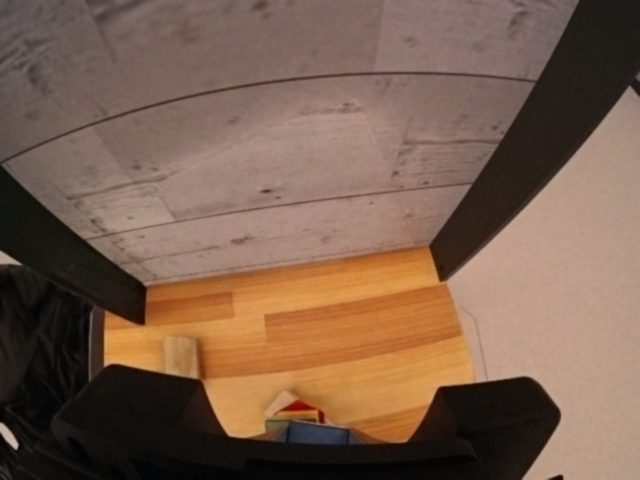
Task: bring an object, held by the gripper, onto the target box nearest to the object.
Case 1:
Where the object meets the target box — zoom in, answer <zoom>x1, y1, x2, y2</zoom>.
<zoom>220, 280, 420, 480</zoom>
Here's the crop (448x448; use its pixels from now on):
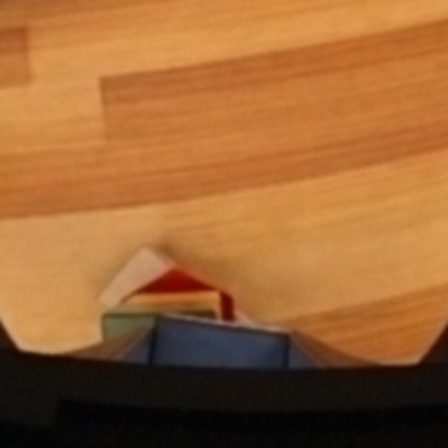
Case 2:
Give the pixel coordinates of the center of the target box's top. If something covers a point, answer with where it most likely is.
[161, 366]
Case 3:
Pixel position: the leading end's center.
[213, 380]
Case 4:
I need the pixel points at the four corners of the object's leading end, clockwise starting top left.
[164, 312], [281, 328], [264, 445], [144, 428]
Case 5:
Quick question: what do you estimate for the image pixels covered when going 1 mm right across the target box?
4.0
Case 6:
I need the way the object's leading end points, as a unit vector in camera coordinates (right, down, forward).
[-0.01, 0.52, 0.86]
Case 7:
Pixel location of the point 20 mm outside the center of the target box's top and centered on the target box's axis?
[154, 382]
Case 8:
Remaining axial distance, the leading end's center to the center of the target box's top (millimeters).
Can't tell exactly from nearly end-on: probably 4 to 24 mm. A look from the side would settle it.
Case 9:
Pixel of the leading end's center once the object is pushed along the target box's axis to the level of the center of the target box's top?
[213, 374]
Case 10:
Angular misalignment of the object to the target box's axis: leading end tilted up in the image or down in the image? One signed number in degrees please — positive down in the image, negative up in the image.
6
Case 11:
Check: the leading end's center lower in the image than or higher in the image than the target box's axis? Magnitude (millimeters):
lower, 2.0 mm
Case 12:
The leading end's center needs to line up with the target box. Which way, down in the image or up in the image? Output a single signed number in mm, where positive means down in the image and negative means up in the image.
-2.0
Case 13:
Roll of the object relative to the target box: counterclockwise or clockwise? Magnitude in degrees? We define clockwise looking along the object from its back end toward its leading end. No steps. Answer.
clockwise, 12 degrees
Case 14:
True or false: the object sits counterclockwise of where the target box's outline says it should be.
False.
